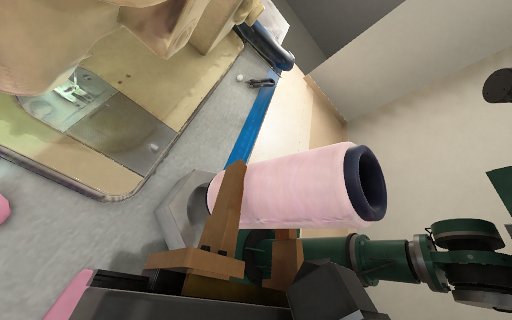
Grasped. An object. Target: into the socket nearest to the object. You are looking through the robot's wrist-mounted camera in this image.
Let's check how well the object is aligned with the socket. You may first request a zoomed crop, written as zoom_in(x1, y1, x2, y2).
zoom_in(130, 20, 420, 310)
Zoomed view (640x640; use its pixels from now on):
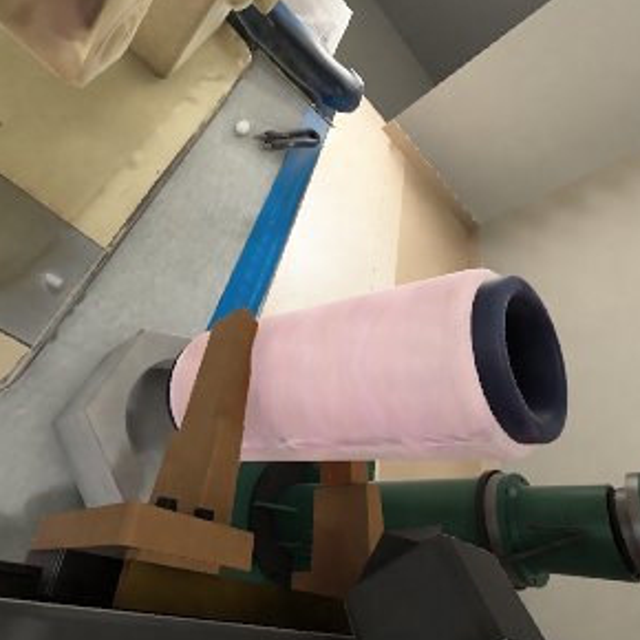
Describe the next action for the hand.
Swing the object's back end 6 degrees up in the image and 4 degrees away from the camera, pivoting on its leading end. Shift the object 4.4 mm down in the image and 4.1 mm toward the camera. Then slide it straight in.
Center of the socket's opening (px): [183, 415]
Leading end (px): [220, 392]
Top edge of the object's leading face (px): [208, 335]
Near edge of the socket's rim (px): [127, 433]
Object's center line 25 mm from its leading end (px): [258, 388]
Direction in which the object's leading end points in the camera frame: [-0.63, 0.21, 0.74]
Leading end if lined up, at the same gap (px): [215, 406]
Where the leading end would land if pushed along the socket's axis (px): [189, 403]
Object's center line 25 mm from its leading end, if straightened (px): [259, 380]
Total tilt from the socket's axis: 7 degrees
